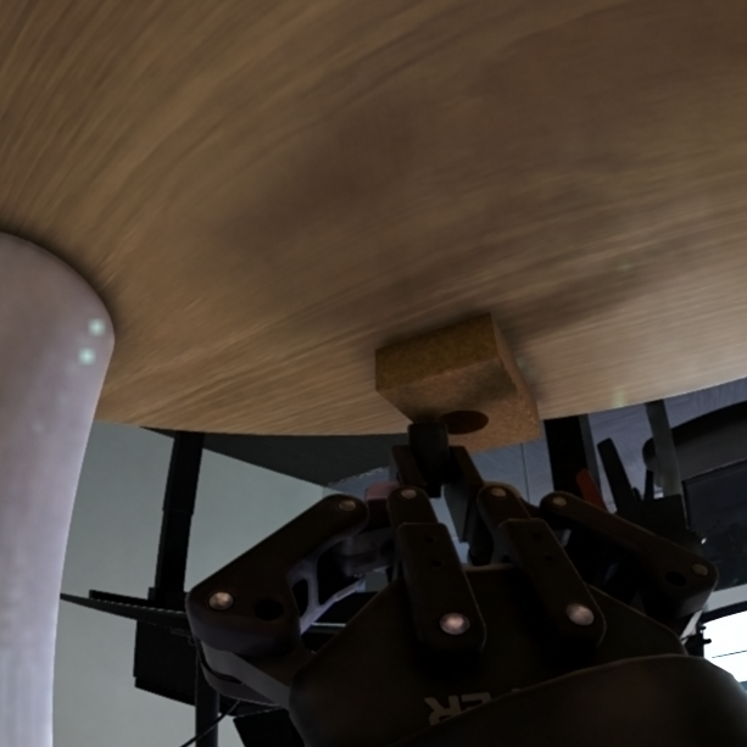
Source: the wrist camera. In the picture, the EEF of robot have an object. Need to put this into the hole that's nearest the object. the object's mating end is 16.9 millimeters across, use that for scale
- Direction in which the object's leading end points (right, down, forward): [0.01, -0.99, 0.17]
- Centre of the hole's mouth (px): x=461, y=423
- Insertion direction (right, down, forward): [0.02, -0.91, 0.41]
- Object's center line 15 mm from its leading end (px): x=428, y=463
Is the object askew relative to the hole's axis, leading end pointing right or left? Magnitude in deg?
3° right
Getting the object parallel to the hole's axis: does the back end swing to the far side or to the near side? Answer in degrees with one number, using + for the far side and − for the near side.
-14
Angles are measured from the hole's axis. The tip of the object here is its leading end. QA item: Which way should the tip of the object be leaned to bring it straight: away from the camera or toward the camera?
The tip should be leaned 14° away from the camera.
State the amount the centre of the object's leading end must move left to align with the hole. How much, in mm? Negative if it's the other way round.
-13.6
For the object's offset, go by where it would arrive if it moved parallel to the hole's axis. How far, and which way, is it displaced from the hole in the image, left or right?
13.6 mm left
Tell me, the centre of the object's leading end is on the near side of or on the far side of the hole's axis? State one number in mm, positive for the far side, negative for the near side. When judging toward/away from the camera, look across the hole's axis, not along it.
-7.2
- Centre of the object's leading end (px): x=427, y=425
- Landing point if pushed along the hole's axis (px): x=426, y=418
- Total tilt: 15°
